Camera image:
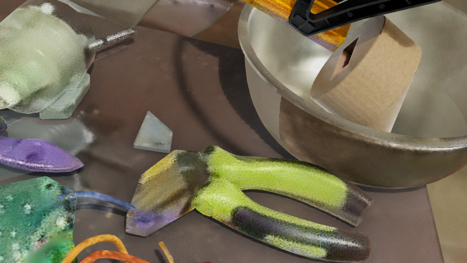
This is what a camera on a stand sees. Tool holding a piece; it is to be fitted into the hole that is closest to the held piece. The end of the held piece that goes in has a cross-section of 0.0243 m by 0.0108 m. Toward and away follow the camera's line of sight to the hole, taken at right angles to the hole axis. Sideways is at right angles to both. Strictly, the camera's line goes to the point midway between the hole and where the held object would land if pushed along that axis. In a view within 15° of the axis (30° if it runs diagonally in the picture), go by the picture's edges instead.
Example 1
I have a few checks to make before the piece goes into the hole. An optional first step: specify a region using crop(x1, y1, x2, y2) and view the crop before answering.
crop(270, 0, 400, 130)
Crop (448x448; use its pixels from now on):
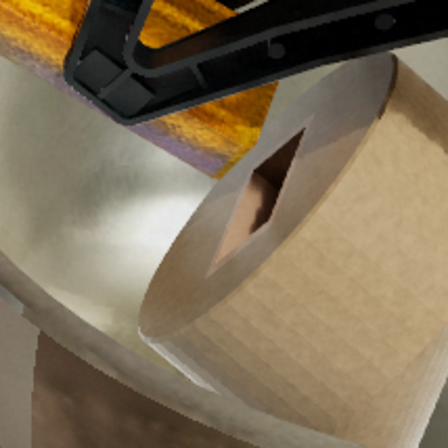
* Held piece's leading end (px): (259, 117)
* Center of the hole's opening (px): (260, 194)
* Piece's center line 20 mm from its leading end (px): (156, 53)
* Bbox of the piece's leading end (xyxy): [222, 52, 297, 183]
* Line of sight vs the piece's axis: 79.7°
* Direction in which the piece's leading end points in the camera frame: [0.86, 0.51, 0.11]
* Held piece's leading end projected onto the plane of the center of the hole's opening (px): (293, 147)
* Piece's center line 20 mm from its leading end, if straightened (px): (167, 38)

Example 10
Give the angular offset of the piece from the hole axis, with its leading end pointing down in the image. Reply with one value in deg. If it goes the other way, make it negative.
-8.4

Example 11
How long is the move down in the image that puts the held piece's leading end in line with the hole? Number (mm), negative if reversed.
9

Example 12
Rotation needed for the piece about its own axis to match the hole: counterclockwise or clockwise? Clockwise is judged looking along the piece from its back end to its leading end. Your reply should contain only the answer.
Counterclockwise

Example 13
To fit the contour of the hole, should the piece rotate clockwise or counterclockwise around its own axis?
Counterclockwise

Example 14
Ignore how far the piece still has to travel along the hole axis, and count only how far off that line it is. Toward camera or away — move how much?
4 mm toward the camera.
